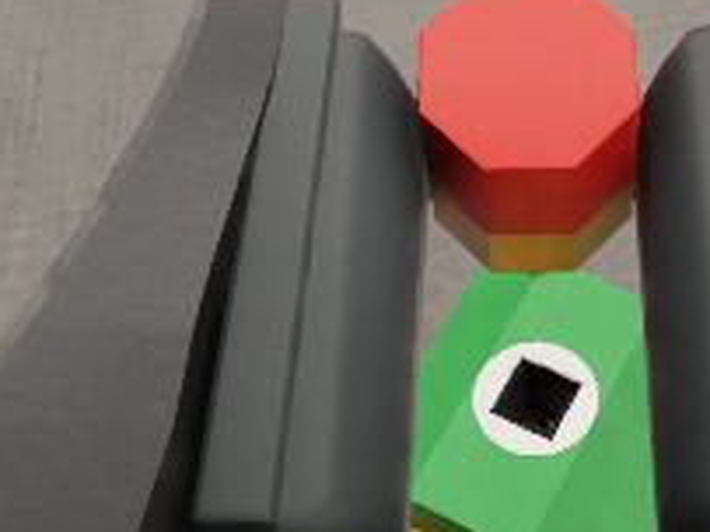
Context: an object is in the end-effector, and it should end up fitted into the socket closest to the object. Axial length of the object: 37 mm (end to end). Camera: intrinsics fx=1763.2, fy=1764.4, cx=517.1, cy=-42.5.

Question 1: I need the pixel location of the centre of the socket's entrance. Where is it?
(536, 397)
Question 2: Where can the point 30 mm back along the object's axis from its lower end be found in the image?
(529, 111)
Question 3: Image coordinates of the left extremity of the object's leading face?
(510, 259)
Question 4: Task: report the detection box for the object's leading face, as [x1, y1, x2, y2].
[510, 233, 561, 281]
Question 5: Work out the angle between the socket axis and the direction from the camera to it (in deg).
29°
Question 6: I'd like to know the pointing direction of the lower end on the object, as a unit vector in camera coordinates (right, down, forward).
[0.02, 0.52, 0.86]
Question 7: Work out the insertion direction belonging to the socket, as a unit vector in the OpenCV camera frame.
[0.04, 0.68, 0.73]
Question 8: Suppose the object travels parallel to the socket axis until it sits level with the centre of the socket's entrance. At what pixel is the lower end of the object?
(544, 419)
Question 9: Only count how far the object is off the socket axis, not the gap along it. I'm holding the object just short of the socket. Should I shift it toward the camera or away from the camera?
I should shift it away from the camera.
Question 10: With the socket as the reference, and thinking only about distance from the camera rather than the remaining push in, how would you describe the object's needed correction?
Further from the camera
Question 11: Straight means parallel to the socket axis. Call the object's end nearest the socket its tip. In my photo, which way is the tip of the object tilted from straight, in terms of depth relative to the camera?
Away from the camera
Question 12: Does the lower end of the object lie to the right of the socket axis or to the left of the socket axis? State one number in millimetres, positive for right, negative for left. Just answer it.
1
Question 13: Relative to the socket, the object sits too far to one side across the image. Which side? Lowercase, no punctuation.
right
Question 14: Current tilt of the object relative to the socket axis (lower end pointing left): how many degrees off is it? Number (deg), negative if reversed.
0
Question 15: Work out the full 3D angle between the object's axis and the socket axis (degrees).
12°
